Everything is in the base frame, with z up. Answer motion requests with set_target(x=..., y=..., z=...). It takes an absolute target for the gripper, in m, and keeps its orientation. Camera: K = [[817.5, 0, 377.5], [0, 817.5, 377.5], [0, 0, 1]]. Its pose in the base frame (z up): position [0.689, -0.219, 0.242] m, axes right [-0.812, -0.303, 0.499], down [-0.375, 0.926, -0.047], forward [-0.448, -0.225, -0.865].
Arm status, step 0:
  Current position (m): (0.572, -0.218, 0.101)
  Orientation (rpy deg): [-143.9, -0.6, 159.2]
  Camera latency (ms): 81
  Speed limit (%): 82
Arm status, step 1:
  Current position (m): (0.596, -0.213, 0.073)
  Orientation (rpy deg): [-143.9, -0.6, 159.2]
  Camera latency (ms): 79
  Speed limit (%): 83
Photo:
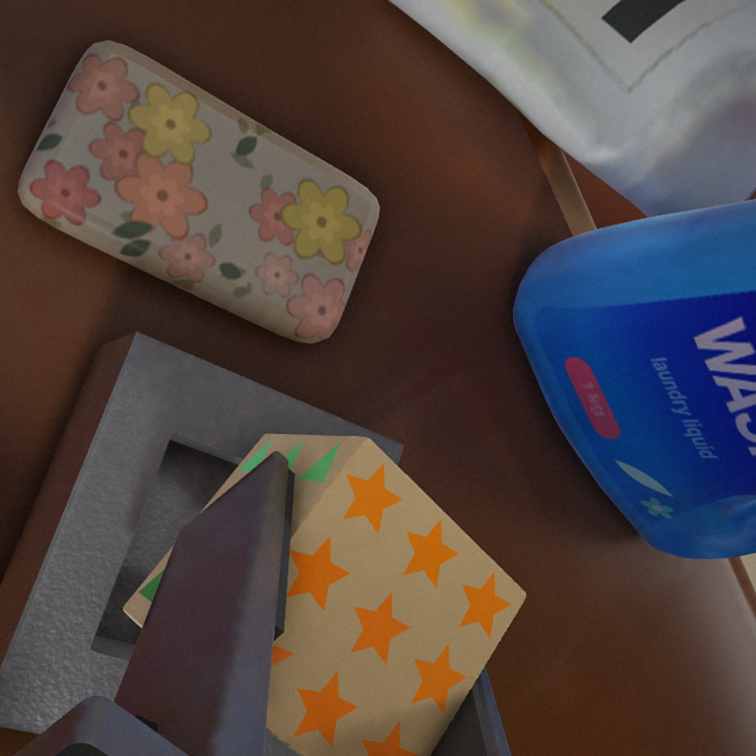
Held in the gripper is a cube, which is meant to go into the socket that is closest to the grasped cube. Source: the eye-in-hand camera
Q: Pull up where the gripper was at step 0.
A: (0.572, -0.218, 0.101)

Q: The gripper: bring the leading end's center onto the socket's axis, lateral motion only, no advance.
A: set_target(x=0.600, y=-0.212, z=0.073)

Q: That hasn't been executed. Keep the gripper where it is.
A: set_target(x=0.596, y=-0.213, z=0.073)

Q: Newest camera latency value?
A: 79 ms
